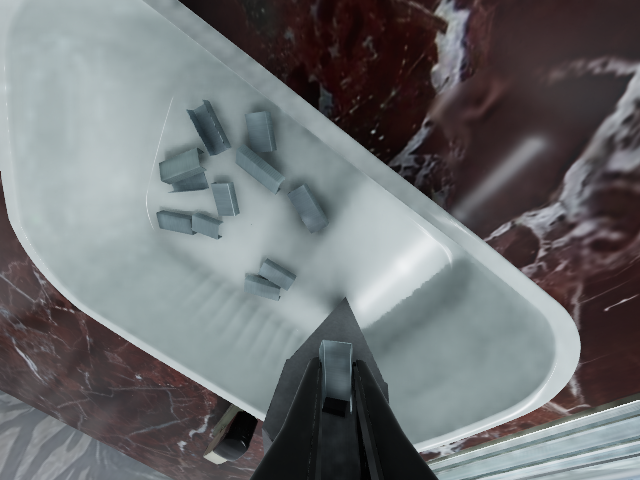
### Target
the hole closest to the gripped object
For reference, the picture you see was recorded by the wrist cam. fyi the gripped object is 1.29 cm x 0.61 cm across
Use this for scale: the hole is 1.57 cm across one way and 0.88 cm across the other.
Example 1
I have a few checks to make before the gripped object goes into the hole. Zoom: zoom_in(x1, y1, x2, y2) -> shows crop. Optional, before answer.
zoom_in(280, 330, 410, 460)
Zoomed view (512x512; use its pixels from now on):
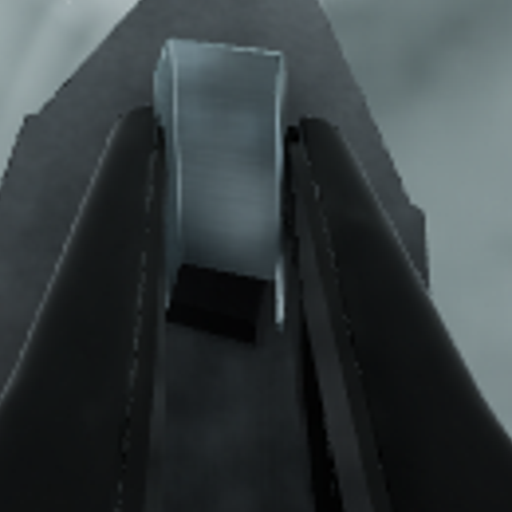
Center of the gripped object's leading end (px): (227, 293)
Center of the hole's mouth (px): (200, 286)
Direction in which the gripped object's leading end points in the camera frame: [0.04, 0.98, 0.21]
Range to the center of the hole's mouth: 12.5 cm
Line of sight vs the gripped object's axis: 41°
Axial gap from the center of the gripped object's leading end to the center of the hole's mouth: 4 mm
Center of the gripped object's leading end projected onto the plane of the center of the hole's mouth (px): (223, 314)
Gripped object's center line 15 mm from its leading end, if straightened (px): (243, 214)
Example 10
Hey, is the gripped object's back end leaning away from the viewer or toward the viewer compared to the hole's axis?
Away
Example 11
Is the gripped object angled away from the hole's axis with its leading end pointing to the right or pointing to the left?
Right
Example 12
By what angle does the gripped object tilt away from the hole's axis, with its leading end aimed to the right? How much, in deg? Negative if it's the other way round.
10
